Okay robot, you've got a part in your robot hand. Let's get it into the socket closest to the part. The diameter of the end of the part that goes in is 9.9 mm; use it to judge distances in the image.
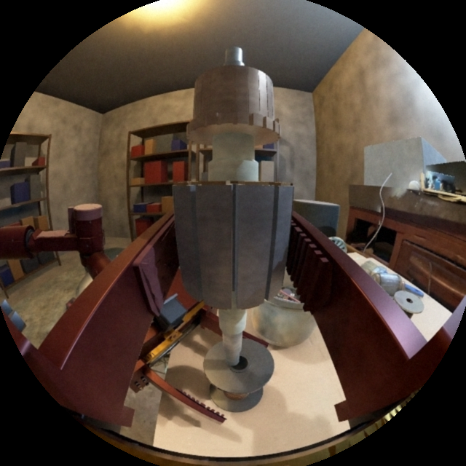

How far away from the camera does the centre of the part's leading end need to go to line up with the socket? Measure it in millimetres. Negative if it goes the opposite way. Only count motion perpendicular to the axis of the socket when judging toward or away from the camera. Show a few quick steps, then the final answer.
Bottom at (232, 360), socket at (239, 362)
Gap along the axis ≈ 5.6 mm
Pushed straight in, it lands at (232, 364)
Its miss has a component of 2.0 px towards the camera
Scale that way ≈ 1.02 px/mm
Offset = 2.0 / 1.02 = 2.0 mm
Answer: 2.0

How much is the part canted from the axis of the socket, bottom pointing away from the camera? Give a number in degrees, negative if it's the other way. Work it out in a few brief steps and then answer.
If it were straight, the part would be seen about 31° from end-on
It's seen about 28° from end-on
Its tail end leans 31 - 28 = 3° towards the camera, so its bottom points away from the camera
Answer: 3
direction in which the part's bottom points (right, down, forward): [-0.01, 0.95, 0.31]
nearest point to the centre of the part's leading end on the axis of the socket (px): (239, 359)
